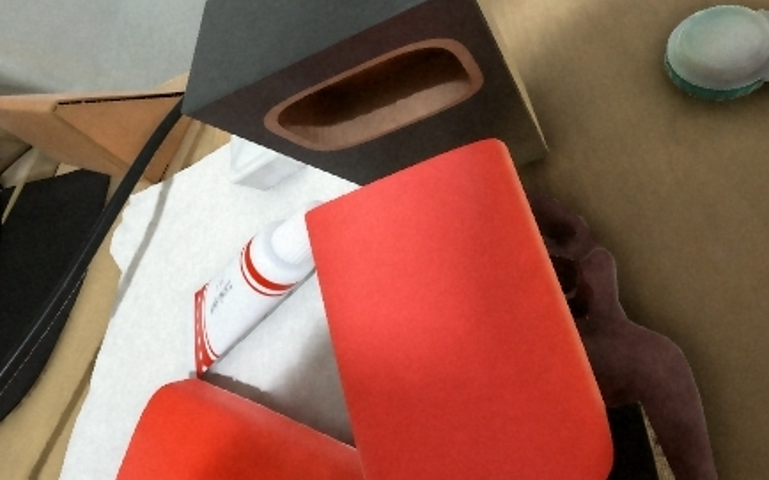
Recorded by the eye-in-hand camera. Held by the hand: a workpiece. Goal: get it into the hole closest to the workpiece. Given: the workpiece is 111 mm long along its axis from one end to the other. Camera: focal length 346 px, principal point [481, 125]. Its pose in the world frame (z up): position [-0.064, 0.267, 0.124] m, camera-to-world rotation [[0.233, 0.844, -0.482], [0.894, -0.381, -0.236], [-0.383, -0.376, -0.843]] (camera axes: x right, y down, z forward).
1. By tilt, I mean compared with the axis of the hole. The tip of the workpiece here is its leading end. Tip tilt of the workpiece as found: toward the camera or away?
As found, the tip is tilted 13.0° toward the camera.

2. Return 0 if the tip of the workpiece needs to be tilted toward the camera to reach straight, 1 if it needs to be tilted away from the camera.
1

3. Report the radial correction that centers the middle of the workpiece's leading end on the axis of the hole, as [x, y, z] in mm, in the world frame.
[0.0, -4.1, 1.5]

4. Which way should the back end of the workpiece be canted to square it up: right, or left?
It should be canted left.

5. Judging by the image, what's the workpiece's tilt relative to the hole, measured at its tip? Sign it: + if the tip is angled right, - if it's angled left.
-9.1°

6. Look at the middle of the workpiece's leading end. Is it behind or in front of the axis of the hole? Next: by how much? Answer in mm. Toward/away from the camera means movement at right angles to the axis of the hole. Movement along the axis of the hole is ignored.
in front, 1.0 mm

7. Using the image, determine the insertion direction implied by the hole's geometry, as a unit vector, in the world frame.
[-1.00, 0.00, 0.00]

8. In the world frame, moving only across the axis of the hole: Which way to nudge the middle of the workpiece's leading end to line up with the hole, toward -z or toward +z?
+z

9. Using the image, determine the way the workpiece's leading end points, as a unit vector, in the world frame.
[-0.96, -0.01, 0.27]

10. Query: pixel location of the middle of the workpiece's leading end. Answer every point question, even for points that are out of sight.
[408, 179]

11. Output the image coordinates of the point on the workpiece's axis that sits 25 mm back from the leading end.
[447, 308]

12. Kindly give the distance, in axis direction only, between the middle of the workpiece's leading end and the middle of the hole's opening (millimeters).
19.9 mm

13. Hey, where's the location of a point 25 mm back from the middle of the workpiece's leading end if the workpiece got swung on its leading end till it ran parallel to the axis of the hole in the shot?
[427, 317]
